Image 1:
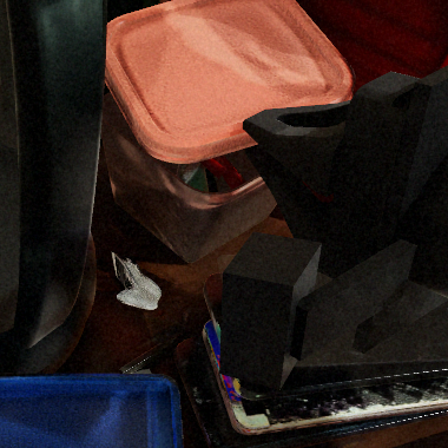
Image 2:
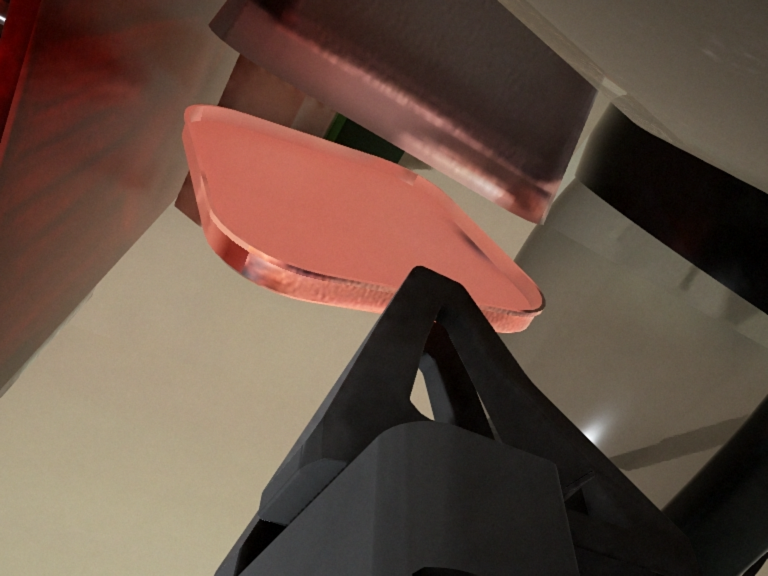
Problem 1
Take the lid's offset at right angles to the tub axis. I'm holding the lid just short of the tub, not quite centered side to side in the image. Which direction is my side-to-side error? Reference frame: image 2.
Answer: Rightward.
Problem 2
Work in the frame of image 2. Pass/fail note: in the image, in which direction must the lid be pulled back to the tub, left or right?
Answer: Left
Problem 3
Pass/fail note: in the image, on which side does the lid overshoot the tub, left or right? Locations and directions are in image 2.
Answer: Right
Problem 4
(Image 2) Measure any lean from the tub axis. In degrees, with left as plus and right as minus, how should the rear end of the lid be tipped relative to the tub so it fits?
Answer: +5.9°
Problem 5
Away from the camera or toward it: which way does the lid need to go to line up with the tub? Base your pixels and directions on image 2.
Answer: away
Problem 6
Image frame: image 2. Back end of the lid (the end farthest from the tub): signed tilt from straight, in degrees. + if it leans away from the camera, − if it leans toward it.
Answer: 2.1°
